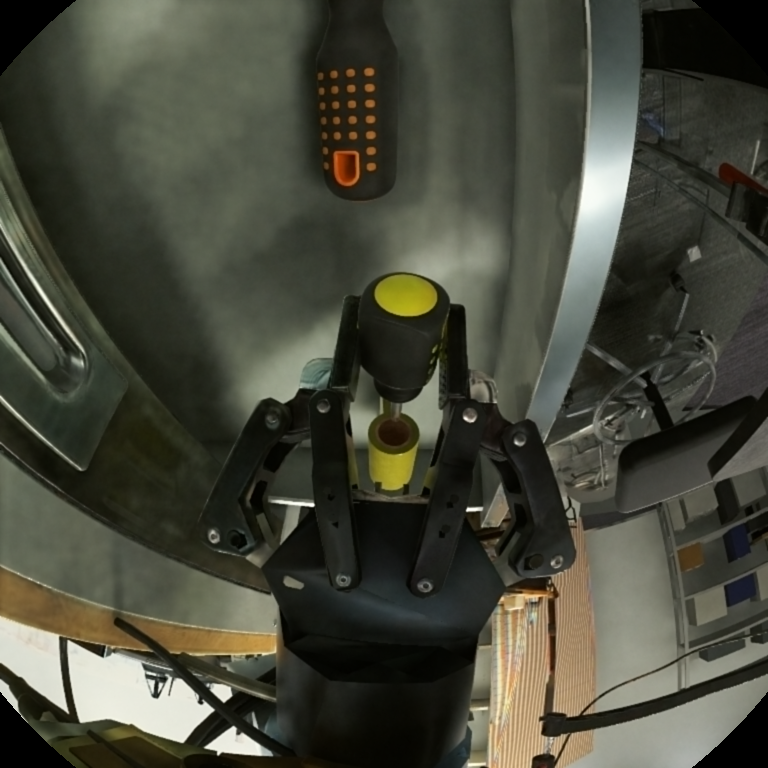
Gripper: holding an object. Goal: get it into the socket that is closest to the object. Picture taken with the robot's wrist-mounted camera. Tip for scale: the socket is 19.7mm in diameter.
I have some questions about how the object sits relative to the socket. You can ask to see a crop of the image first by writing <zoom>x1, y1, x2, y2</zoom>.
<zoom>320, 300, 480, 460</zoom>
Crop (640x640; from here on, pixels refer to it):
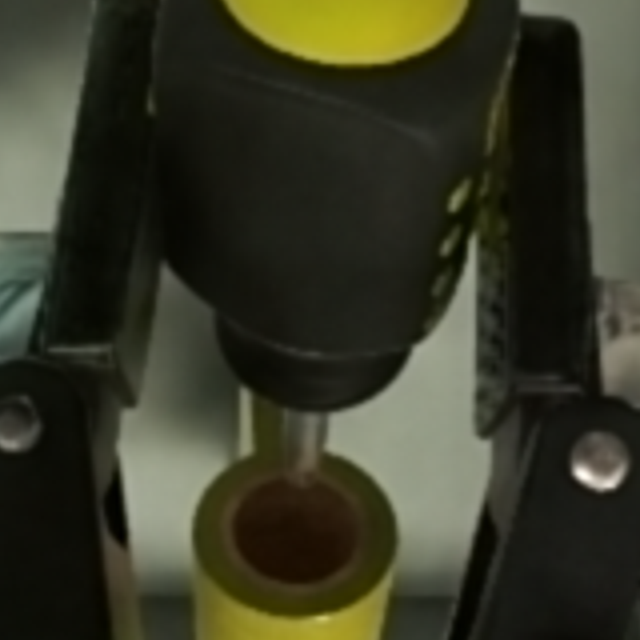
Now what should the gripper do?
Swing the object's back end 8° away from the camera, pivoting on its leading end. Then slide it straight in.
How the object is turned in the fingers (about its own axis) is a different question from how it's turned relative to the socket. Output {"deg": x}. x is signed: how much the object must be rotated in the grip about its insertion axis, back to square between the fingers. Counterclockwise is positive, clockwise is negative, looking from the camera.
{"deg": 5}
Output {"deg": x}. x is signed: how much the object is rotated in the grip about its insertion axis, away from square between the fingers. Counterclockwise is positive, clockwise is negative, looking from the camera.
{"deg": -5}
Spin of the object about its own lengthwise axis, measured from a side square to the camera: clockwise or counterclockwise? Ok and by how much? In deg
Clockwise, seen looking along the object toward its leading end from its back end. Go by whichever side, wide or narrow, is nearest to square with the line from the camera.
clockwise, 4°
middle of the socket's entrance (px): x=295, y=529
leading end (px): x=300, y=483
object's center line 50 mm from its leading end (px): x=317, y=293
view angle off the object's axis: 26°
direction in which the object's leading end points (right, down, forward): [-0.01, 0.53, 0.85]
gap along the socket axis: 13.2 mm
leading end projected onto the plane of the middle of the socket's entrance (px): x=296, y=531
